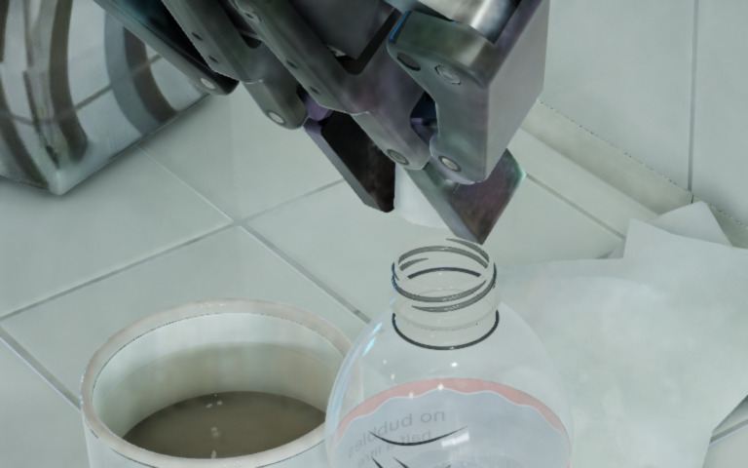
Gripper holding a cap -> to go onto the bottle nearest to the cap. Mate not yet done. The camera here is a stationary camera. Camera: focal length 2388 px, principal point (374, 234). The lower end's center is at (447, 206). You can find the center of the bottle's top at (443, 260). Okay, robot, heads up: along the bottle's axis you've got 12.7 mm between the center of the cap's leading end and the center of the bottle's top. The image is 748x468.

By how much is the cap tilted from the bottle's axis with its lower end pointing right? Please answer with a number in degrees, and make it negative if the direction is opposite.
-2

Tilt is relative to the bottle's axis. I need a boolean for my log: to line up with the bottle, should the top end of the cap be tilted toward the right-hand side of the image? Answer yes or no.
no

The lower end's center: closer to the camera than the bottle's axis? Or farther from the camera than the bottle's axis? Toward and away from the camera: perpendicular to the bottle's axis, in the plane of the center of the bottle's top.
Farther

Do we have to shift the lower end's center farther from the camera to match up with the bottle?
No

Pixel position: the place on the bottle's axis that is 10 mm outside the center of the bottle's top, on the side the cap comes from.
(442, 225)

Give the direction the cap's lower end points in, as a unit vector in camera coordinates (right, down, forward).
[0.00, 0.90, 0.43]

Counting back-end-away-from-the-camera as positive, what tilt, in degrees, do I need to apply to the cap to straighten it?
-8 degrees

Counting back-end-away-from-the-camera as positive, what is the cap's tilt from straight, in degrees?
8 degrees

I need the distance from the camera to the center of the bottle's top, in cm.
57.7 cm

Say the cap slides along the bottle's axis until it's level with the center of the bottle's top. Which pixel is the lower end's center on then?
(448, 250)

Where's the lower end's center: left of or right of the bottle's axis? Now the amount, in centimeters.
0.1 cm right

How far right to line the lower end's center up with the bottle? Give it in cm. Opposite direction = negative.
-0.1
